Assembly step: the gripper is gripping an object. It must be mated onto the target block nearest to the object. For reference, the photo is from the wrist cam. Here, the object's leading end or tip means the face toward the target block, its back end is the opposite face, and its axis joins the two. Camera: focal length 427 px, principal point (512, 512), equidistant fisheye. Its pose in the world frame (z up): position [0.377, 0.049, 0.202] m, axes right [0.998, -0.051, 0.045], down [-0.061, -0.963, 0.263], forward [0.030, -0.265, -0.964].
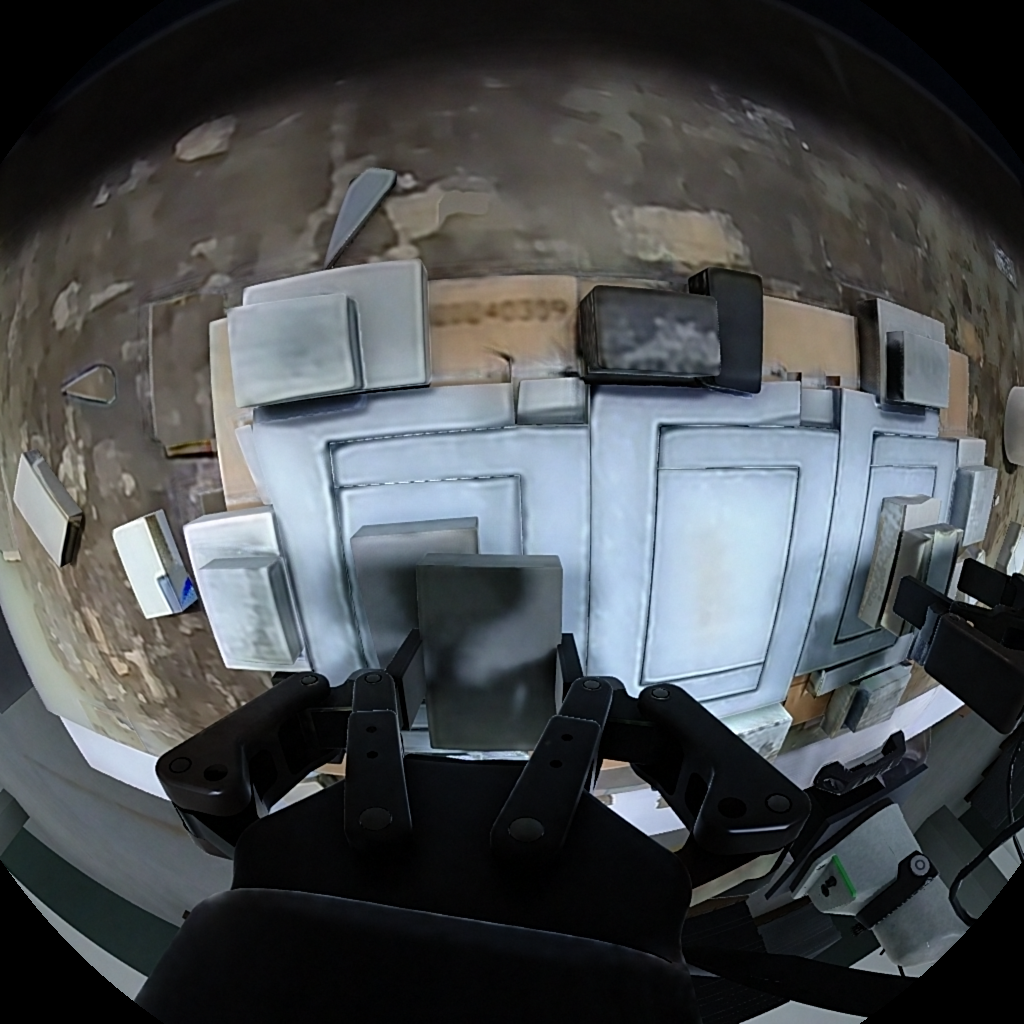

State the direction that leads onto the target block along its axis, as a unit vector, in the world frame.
[0.00, 0.00, -1.00]
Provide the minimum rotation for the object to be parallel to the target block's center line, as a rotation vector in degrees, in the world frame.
[7, 4, 0]
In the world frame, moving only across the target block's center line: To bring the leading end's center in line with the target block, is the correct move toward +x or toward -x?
-x
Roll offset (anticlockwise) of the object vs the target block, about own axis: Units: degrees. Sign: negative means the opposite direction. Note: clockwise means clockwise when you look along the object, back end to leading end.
-2.9
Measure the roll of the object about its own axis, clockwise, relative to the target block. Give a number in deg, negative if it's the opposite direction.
+2.9
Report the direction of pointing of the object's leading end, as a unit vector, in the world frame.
[0.07, -0.12, -0.99]
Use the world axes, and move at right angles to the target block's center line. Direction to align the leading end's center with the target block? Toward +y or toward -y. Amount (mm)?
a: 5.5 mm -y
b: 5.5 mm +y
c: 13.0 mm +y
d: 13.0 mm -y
b
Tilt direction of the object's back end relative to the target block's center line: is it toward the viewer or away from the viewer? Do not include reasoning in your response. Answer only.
Toward
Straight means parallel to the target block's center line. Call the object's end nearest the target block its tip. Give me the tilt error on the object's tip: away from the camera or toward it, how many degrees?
Away from the camera, 6.0°
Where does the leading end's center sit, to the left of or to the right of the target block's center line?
Right
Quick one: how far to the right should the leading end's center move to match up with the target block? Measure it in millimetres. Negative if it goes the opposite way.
-29.4
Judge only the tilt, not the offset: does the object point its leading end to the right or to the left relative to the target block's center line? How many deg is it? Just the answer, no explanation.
Right, 5.3°
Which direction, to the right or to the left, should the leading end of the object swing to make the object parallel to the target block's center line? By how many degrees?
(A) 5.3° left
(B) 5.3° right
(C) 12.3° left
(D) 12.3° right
A
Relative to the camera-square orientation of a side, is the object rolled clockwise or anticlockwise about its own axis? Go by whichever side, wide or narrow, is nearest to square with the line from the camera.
Anticlockwise
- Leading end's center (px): (493, 648)
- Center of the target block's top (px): (424, 625)
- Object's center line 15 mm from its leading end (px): (491, 666)
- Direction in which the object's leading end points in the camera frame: [0.03, -0.15, 0.99]
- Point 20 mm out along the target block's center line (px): (416, 651)
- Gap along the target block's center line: 11.7 mm
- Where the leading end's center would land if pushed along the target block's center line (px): (493, 633)
